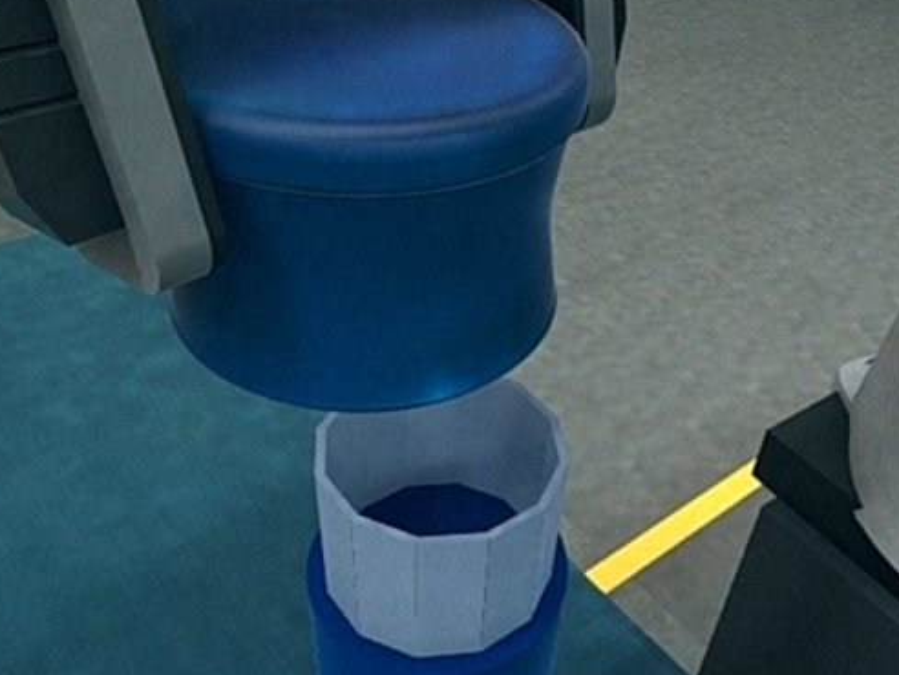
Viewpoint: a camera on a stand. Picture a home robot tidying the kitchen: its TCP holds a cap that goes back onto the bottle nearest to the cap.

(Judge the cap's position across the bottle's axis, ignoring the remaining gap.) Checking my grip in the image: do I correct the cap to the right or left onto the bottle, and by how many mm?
Right, 10 mm
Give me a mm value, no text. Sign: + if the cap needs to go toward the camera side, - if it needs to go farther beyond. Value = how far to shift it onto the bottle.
-6
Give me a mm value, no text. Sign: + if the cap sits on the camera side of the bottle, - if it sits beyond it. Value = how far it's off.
6
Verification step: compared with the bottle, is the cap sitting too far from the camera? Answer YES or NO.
NO
